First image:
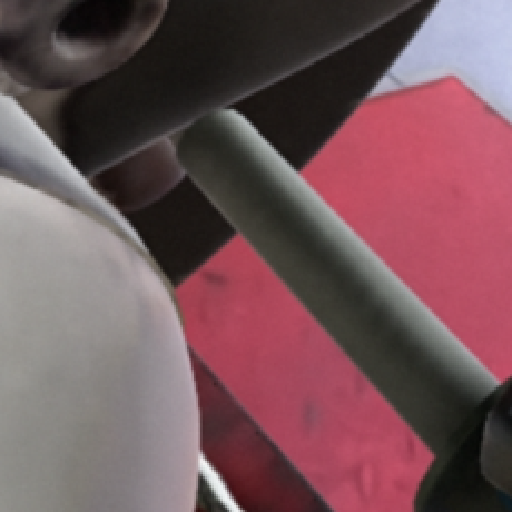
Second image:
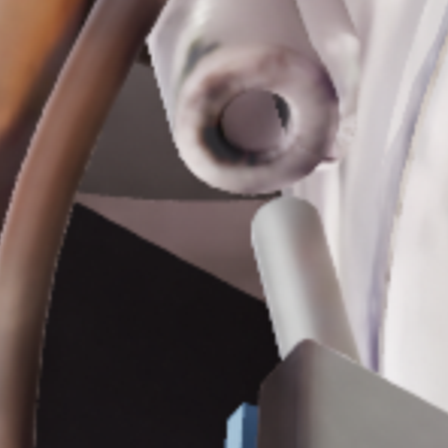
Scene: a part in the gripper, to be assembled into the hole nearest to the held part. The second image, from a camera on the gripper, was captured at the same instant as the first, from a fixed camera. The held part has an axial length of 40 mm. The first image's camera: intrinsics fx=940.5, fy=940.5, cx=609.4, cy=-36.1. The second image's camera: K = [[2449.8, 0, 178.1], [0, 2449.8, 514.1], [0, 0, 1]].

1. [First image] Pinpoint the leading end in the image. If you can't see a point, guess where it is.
(206, 135)
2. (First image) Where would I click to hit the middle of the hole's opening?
(94, 25)
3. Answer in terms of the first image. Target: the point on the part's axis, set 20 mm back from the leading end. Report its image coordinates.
(355, 296)
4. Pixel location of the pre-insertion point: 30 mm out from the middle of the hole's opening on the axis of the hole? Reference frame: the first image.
(315, 249)
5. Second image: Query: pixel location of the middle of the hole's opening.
(258, 124)
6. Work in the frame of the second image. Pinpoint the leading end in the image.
(284, 220)
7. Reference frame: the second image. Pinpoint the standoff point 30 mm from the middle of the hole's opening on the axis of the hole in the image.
(315, 312)
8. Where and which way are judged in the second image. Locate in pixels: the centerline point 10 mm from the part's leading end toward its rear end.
(305, 298)
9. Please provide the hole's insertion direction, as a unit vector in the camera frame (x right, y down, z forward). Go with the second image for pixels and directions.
[-0.13, -0.62, 0.78]
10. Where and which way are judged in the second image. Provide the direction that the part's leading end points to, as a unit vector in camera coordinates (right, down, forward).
[-0.14, -0.71, 0.69]
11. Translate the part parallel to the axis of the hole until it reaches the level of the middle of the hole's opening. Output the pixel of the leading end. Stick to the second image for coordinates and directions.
(255, 126)
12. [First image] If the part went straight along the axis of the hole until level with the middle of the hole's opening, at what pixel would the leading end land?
(95, 23)
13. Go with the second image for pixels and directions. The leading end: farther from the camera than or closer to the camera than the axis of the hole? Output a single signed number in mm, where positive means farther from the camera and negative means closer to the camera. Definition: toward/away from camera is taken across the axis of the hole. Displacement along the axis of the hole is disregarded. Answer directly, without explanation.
0.1
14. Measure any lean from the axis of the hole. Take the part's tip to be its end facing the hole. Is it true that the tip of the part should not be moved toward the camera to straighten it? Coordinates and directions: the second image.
Yes
